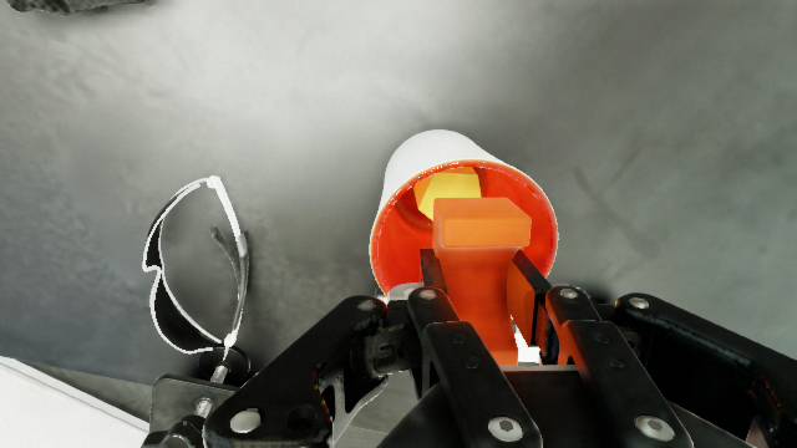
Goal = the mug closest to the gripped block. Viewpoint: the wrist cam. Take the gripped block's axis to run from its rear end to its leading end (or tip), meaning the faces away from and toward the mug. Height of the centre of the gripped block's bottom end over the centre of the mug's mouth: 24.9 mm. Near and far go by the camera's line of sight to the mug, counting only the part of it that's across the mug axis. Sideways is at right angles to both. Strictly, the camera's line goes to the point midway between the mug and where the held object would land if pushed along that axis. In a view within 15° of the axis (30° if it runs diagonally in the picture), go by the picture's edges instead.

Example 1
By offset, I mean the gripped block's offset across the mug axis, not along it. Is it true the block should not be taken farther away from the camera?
No
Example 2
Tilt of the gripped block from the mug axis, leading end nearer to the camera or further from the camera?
further
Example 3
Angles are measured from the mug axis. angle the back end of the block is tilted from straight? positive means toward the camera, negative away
+6°
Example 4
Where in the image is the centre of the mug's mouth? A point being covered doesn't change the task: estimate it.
(464, 251)
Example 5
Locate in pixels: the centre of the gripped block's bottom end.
(467, 268)
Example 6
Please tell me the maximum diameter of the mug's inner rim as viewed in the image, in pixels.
177
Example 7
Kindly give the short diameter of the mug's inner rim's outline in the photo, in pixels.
154
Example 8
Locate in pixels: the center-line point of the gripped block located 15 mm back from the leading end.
(474, 283)
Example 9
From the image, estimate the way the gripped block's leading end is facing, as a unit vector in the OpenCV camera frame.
[-0.03, -0.29, 0.96]
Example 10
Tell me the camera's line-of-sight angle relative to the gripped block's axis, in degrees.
25
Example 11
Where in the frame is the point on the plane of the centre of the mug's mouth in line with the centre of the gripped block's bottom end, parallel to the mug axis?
(457, 241)
